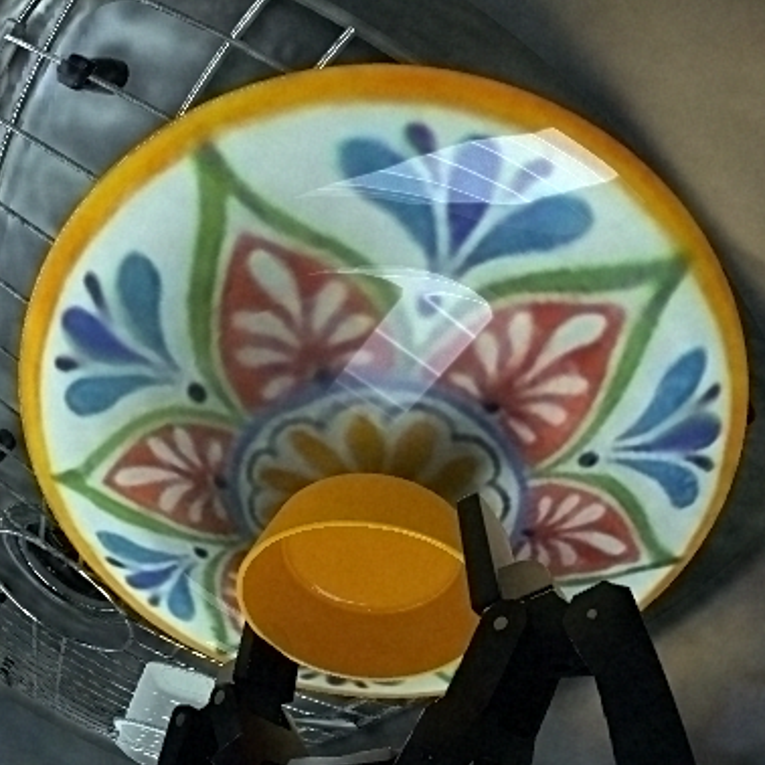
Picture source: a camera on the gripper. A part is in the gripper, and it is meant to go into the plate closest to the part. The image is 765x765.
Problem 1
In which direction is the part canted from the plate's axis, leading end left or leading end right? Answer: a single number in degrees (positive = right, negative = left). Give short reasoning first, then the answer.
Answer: Leading end at [371, 550]
20 mm back along its center line: [365, 596]
If it were straight, that would be at [368, 598]
The difference has a component of 2.7 px left
At about 3.35 px/mm, that's 2.7 / 3.35 = 0.8 mm
Its tail end leans asin(0.8 / 20) = 2° that way, so its leading end points right
Answer: 2

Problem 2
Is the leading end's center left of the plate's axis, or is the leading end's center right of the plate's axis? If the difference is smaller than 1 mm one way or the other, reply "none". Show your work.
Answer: Leading end at [371, 550], plate at [371, 543]
Gap along the axis ≈ 3.6 mm
Pushed straight in, it lands at [372, 542]
Its miss has a component of 0.5 px right
Scale that way ≈ 2.97 px/mm
Offset = 0.5 / 2.97 = 0.2 mm
Answer: none

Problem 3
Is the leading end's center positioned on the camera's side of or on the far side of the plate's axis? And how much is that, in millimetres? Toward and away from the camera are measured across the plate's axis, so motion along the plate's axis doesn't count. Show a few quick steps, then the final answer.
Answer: Leading end at [371, 550], plate at [371, 543]
Gap along the axis ≈ 3.6 mm
Pushed straight in, it lands at [372, 542]
Its miss has a component of 0.6 px towards the camera
Scale that way ≈ 2.02 px/mm
Offset = 0.6 / 2.02 = 0.3 mm
Answer: 0.3 mm to the camera's side
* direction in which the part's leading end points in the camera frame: [0.04, -0.49, 0.87]
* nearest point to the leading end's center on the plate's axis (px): [371, 550]
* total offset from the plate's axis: 0.4 mm
